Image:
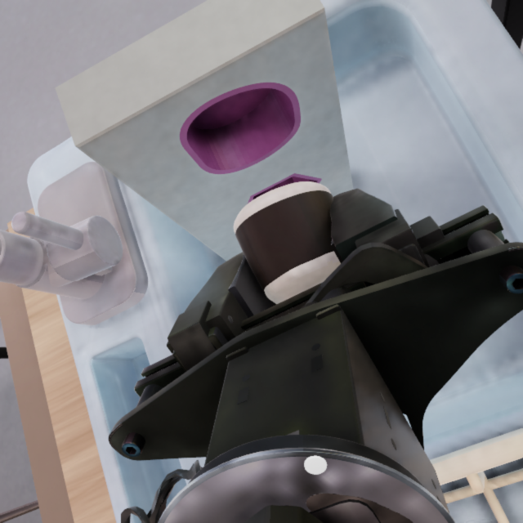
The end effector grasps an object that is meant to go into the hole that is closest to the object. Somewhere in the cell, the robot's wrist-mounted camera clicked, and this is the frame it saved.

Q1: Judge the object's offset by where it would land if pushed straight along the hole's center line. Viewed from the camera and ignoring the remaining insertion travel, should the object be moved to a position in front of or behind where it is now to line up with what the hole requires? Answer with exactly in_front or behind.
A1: in_front
